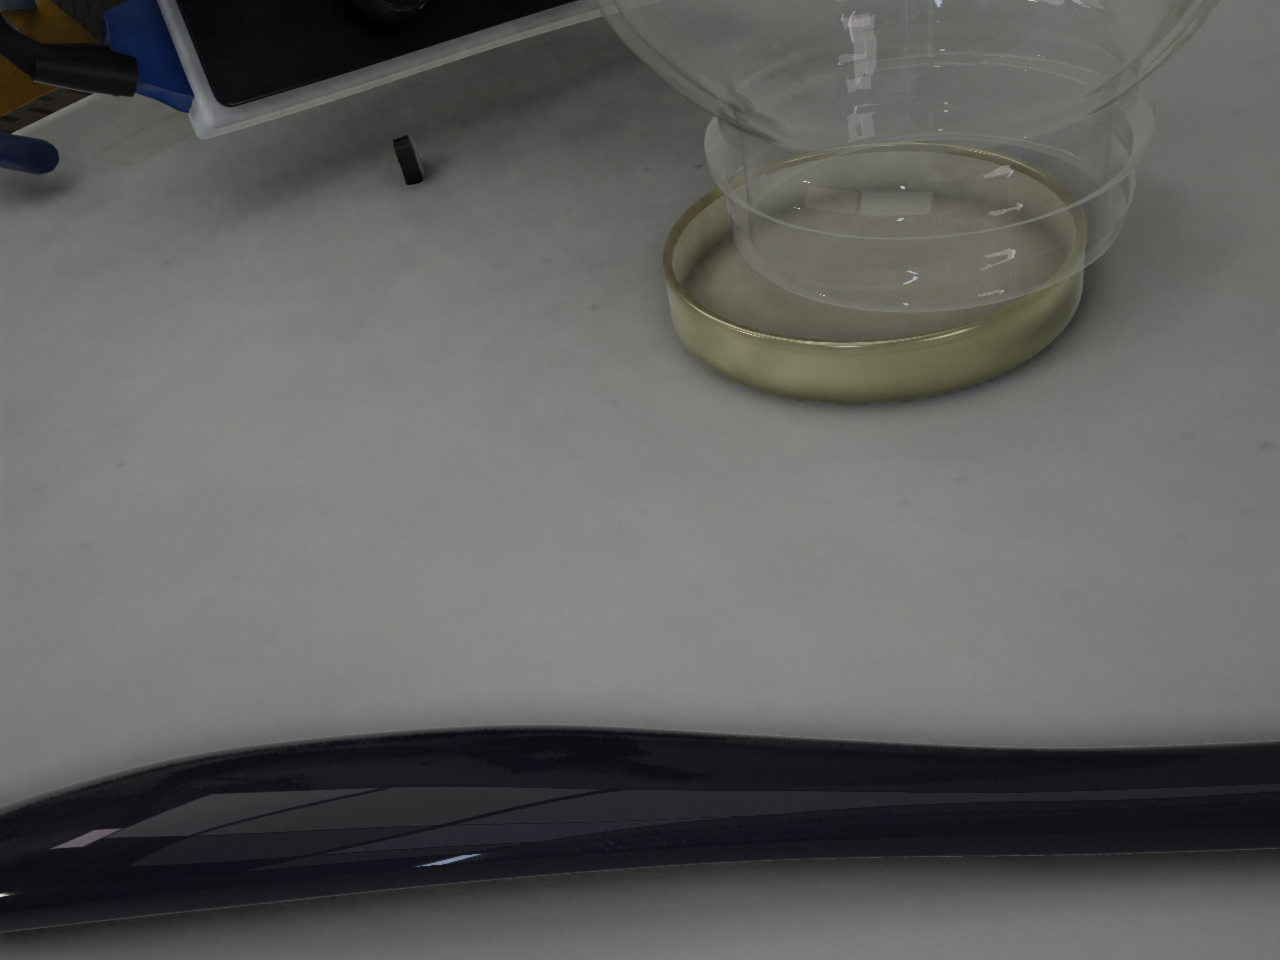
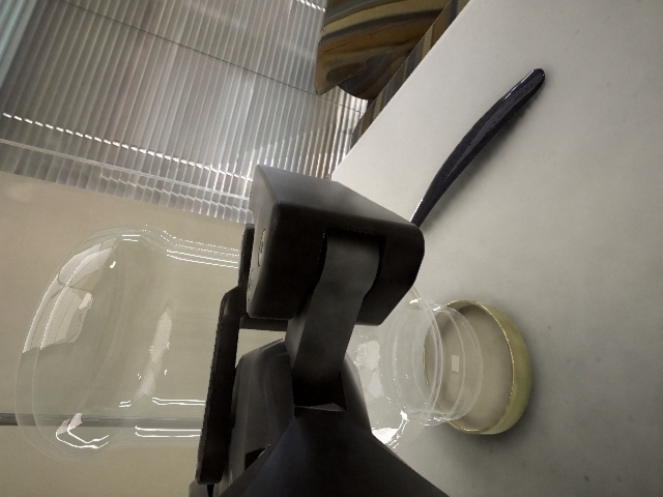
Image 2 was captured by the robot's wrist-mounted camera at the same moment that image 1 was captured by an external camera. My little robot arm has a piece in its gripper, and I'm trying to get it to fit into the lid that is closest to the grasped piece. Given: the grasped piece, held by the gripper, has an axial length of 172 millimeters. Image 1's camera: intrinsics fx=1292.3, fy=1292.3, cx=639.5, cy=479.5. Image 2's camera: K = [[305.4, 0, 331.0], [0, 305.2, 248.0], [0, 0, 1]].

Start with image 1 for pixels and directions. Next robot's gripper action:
Shift the piece 9 mm to the left and 3 mm away from the viewer. Then guide it straight in.
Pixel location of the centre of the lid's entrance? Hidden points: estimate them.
(867, 230)
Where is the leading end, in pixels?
(923, 215)
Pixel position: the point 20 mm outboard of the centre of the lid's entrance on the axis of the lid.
(862, 110)
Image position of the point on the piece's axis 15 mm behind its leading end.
(921, 122)
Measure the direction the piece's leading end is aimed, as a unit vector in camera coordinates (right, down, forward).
[0.15, 0.78, 0.60]
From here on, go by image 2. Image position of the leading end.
(442, 359)
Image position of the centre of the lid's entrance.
(460, 361)
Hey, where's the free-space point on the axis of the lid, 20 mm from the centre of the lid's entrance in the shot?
(428, 358)
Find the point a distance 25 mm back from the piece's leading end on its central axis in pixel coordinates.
(403, 356)
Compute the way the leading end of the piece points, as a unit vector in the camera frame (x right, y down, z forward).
[0.94, 0.19, 0.29]
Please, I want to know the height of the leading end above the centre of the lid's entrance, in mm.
4
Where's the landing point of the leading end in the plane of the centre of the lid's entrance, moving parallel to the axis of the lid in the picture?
(448, 360)
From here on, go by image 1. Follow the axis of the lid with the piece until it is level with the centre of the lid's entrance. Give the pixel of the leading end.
(923, 237)
